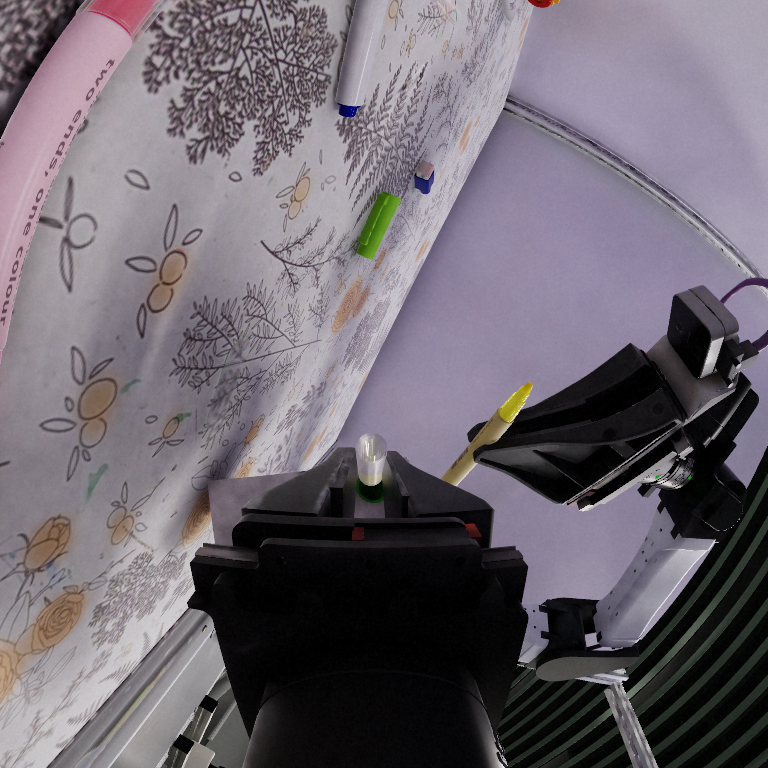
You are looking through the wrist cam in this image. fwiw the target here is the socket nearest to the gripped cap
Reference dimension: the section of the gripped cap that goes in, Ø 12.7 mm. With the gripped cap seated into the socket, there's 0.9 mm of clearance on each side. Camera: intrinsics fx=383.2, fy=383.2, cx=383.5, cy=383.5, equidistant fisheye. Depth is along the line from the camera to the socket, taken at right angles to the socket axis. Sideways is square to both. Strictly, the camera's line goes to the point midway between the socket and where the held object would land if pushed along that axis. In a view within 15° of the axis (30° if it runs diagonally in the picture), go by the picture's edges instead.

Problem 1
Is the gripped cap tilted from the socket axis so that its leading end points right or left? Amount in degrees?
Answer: Right, 7°

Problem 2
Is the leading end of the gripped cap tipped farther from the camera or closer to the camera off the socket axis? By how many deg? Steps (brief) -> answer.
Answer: Leading end at (370, 474)
30 mm back along its center line: (371, 454)
If it were straight, that would be at (388, 443)
The difference has a component of 16.6 px closer to the camera
At about 1.87 px/mm, that's 16.6 / 1.87 = 8.9 mm
Its back end leans asin(8.9 / 30) = 17° that way, so its leading end points farther from the camera
=> Farther, 17°

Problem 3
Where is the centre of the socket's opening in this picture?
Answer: (372, 487)

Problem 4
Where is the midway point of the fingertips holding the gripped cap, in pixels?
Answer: (370, 478)

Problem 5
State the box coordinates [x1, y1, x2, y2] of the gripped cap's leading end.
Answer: [358, 462, 383, 486]

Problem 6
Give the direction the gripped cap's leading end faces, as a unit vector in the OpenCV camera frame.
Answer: [-0.04, 0.49, 0.87]

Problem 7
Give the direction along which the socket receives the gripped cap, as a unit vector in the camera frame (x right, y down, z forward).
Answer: [-0.29, 0.64, 0.72]

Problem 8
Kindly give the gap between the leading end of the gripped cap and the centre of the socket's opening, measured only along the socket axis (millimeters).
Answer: 9.5 mm

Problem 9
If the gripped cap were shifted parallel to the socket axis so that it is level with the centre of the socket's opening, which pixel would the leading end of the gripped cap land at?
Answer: (366, 482)

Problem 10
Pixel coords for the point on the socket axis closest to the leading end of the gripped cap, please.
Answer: (377, 479)

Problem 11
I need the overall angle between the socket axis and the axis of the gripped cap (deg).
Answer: 19°

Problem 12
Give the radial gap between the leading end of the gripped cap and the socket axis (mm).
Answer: 4.3 mm
